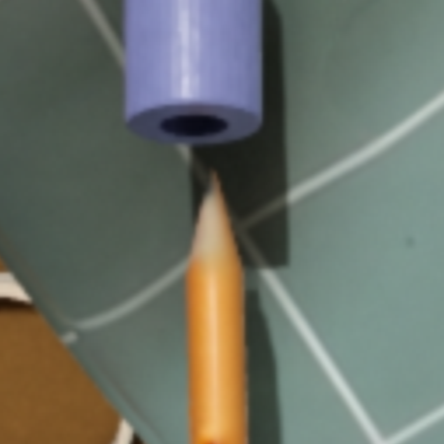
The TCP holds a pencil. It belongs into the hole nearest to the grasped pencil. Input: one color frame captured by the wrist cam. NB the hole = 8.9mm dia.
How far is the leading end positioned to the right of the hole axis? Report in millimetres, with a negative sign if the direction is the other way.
2.3
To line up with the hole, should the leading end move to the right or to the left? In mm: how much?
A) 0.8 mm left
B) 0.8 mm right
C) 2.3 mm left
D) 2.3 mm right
C
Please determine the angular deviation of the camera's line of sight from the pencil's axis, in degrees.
71
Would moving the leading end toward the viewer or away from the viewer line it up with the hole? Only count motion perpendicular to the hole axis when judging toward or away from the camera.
toward
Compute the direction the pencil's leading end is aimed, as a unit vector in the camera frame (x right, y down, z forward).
[-0.02, -1.00, 0.08]
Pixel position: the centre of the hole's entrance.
(194, 125)
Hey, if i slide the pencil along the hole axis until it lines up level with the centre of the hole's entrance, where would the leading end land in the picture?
(211, 139)
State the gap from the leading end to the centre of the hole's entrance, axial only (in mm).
4.0
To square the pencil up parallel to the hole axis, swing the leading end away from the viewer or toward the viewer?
toward
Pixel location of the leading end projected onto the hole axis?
(194, 157)
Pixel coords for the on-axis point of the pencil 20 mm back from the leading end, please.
(215, 315)
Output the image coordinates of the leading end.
(211, 168)
